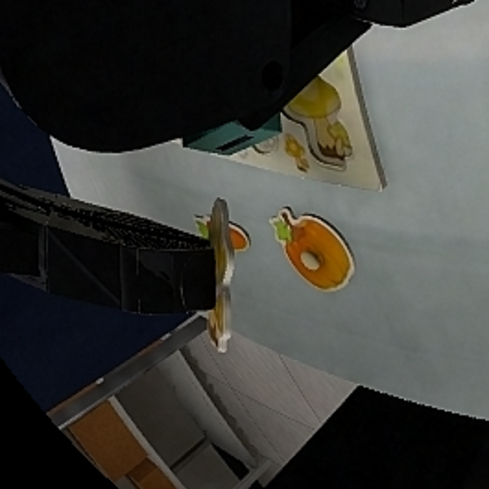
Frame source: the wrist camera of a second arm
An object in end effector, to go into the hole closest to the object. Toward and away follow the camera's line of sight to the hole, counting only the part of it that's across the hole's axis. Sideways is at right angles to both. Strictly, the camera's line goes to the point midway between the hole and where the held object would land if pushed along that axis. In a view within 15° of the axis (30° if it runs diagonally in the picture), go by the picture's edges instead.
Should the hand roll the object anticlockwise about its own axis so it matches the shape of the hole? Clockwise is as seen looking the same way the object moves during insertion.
no
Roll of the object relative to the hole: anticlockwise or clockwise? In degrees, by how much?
anticlockwise, 12 deg
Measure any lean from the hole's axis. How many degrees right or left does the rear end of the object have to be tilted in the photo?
8° right.
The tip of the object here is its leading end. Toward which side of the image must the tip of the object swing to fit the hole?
Left
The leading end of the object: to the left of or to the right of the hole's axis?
left
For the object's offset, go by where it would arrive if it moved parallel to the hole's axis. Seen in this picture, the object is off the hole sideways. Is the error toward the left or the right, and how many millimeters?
Toward the left, 10 mm
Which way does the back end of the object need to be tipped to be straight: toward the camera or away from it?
The back end needs to be tipped away from the camera.
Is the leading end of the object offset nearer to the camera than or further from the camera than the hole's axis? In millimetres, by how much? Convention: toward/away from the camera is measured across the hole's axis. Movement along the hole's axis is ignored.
Unclear from this view: probably between 17 mm nearer and 2 mm nearer. I'd look again from closer, or from another side.
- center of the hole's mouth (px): (233, 143)
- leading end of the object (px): (218, 199)
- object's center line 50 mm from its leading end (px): (220, 310)
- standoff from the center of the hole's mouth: 28 mm
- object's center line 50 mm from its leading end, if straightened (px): (238, 313)
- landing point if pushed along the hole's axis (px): (213, 137)
